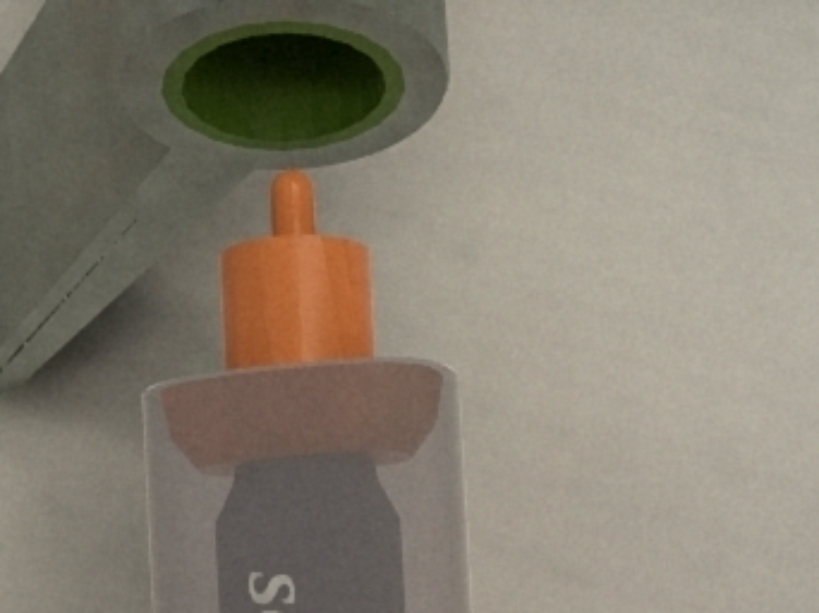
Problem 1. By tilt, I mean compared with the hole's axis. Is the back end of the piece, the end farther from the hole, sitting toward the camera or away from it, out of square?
Away from it

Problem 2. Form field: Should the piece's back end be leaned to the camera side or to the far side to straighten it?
The back end should be leaned 10.2° to the camera side.
